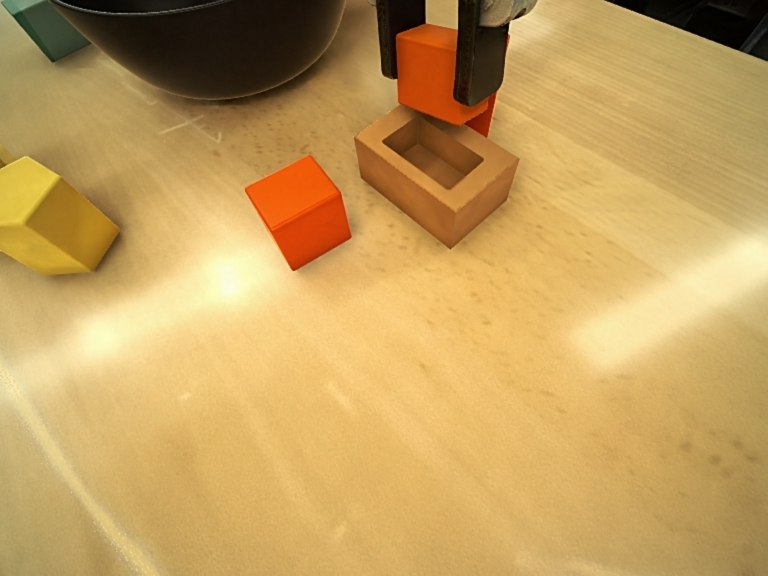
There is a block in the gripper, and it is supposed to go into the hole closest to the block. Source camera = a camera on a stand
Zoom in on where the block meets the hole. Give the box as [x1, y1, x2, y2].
[350, 0, 630, 280]
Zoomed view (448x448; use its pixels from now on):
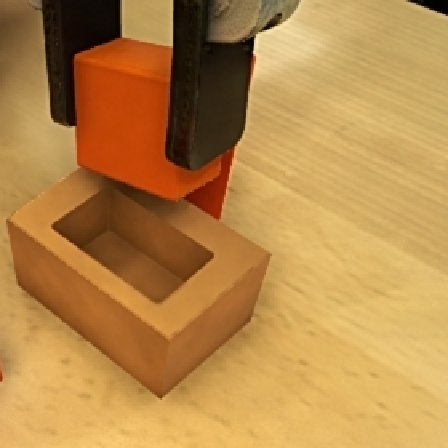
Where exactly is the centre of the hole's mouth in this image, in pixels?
(131, 240)
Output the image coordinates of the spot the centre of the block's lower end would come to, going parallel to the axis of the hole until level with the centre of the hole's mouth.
(144, 194)
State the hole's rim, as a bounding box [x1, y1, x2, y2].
[48, 184, 218, 305]
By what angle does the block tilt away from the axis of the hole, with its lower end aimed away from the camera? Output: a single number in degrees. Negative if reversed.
-15
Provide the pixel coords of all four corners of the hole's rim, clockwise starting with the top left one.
(48, 226), (108, 184), (218, 255), (157, 305)
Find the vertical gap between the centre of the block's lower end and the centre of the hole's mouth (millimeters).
7.6 mm
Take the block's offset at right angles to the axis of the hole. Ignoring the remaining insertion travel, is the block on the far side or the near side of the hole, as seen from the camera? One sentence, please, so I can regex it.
It is on the far side.
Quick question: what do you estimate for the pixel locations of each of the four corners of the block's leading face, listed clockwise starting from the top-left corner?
(75, 166), (122, 143), (223, 177), (174, 204)
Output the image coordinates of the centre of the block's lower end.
(146, 171)
